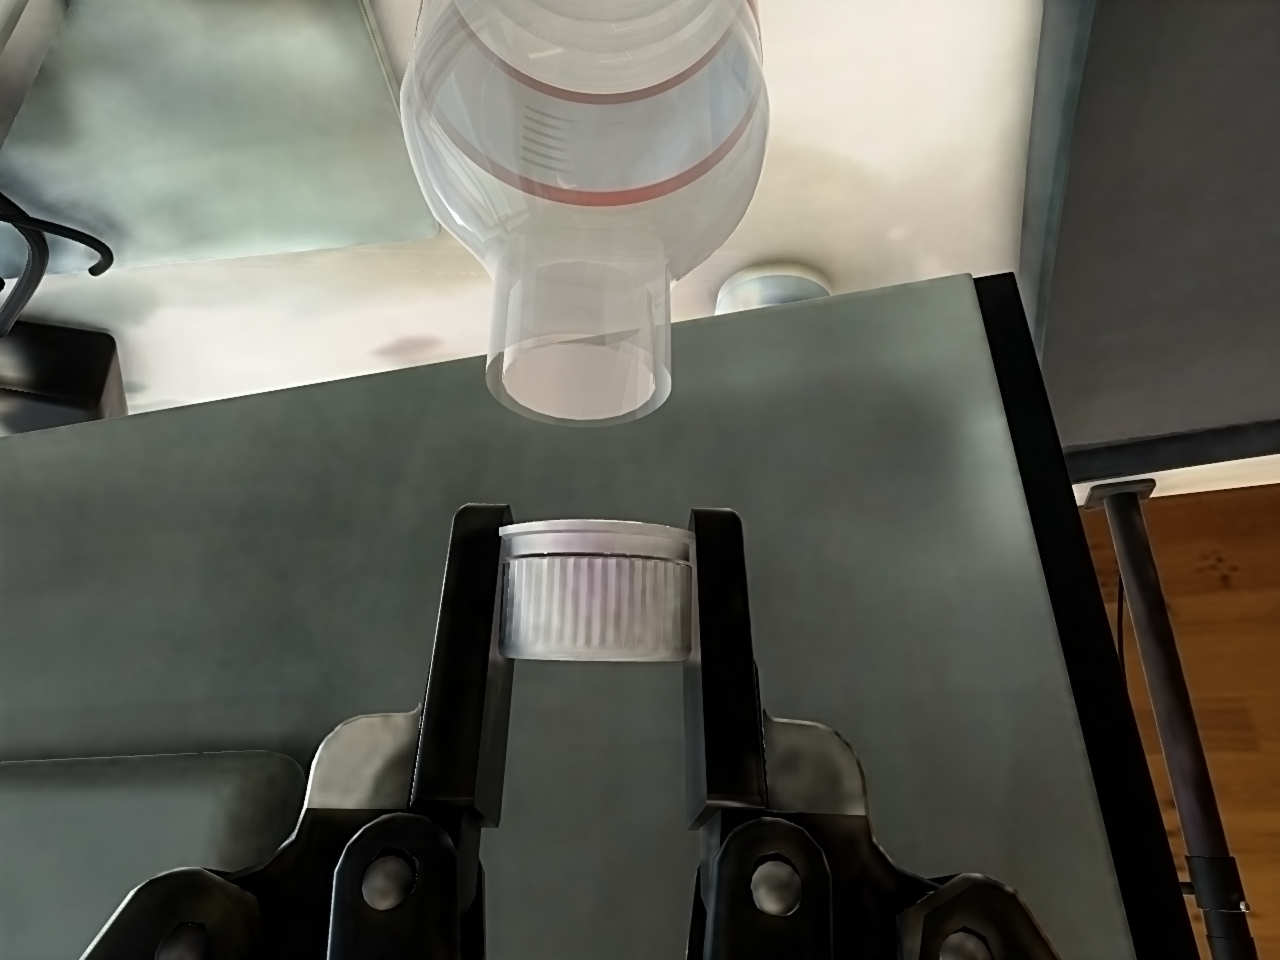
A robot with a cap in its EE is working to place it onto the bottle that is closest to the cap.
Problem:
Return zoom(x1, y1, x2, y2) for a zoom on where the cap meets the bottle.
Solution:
zoom(340, 260, 780, 700)
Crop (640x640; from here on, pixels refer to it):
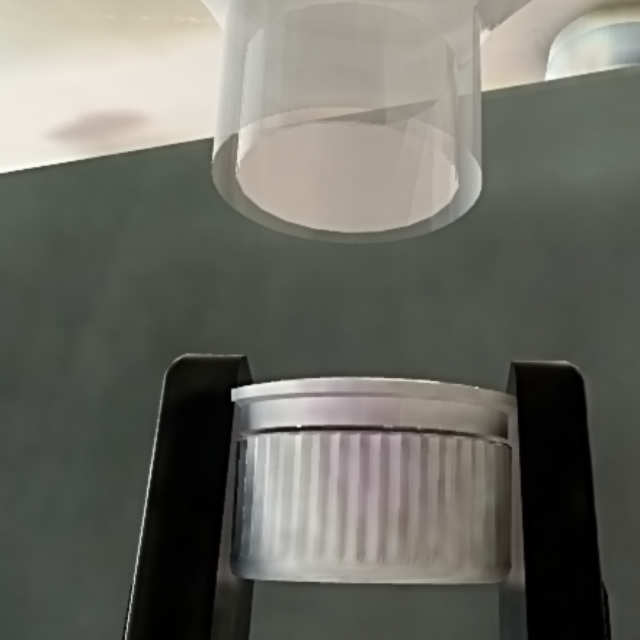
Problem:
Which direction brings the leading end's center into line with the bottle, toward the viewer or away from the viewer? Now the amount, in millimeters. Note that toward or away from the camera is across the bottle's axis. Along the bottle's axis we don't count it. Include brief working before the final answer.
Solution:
Leading end at (374, 396), bottle at (348, 182)
Gap along the axis ≈ 22.7 mm
Pushed straight on, it lands at (379, 181)
Its miss has a component of 2.1 px toward the viewer
Scale that way ≈ 5.02 px/mm
Offset = 2.1 / 5.02 = 0.4 mm
Answer: Away, 0.4 mm
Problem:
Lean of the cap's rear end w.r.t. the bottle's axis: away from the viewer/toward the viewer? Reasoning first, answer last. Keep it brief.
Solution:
If it were straight, the cap would be seen about 71° from end-on
It's seen about 82° from end-on
Its rear end leans 82 - 71 = 11° away from the viewer, so its leading end points toward the viewer
Answer: Away
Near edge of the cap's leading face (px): (378, 373)
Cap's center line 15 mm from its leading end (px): (370, 562)
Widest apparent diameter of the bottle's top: 222 px
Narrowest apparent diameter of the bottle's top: 110 px
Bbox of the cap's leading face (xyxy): [224, 373, 523, 414]
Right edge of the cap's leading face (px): (522, 400)
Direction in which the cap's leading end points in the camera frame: [0.02, -0.98, 0.20]
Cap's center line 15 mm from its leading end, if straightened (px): (371, 559)
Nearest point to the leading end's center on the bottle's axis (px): (340, 396)
